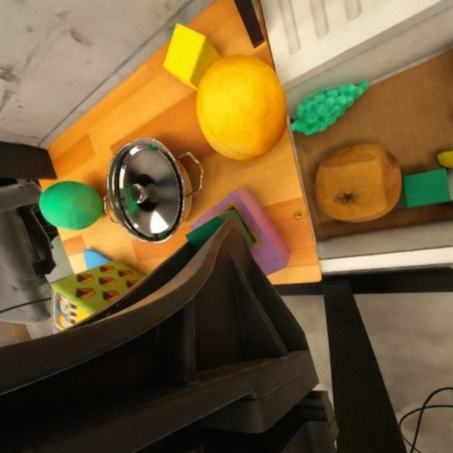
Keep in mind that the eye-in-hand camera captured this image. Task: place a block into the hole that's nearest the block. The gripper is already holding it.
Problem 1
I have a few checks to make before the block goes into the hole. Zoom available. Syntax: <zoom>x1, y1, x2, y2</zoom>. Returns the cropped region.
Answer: <zoom>160, 190, 280, 310</zoom>
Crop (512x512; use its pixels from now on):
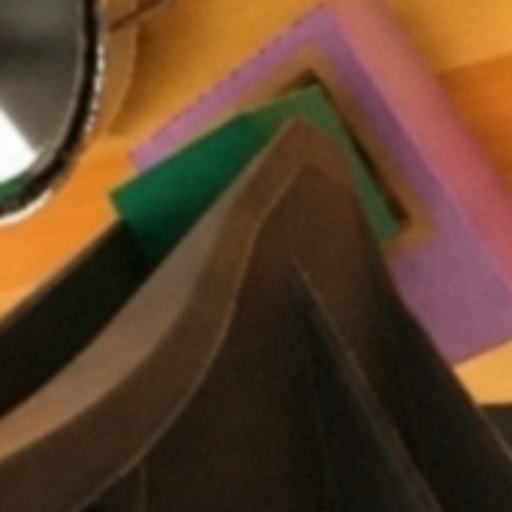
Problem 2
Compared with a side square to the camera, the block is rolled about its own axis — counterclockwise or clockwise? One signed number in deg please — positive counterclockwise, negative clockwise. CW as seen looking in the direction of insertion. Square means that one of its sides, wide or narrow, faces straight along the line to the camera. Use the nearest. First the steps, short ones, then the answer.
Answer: Across its leading end, its midline runs from (254, 120) to (332, 261)
Square to the camera, that would run from (249, 123) to (337, 258)
So it's rolled about 5° clockwise
=> -5
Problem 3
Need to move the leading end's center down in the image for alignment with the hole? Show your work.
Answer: Leading end at (293, 190), hole at (292, 191)
Gap along the axis ≈ 8.1 mm
Pushed straight in, it lands at (310, 180)
Its miss has a component of 13.6 px up in the image
Scale that way ≈ 5.05 px/mm
Offset = 13.6 / 5.05 = 2.7 mm
=> Yes
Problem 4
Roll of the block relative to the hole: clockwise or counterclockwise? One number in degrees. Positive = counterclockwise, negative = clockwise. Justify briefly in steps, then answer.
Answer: Across its leading end, its midline runs from (254, 120) to (332, 261)
Matched to the hole, that would run from (249, 123) to (337, 258)
So it's rolled about 5° clockwise
=> -5
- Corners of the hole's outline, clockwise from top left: (183, 160), (311, 65), (415, 225), (276, 306)
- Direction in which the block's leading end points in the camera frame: [0.41, -0.22, 0.89]
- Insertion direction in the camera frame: [0.41, -0.21, 0.89]
